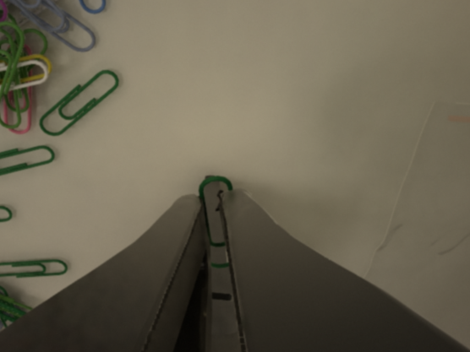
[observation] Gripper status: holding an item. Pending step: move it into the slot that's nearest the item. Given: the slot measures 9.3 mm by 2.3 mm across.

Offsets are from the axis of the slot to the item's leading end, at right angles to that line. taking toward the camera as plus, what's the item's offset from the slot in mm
+2 mm

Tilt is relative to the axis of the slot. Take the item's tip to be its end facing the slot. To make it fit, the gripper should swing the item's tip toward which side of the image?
Left

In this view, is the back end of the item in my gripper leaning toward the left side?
Yes

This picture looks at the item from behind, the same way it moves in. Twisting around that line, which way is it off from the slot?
Counterclockwise.

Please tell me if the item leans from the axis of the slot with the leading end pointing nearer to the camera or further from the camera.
Further
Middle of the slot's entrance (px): [213, 295]
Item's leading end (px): [223, 266]
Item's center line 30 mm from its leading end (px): [211, 181]
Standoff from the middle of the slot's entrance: 13 mm
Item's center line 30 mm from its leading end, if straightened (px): [245, 167]
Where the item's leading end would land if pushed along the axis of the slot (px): [216, 301]
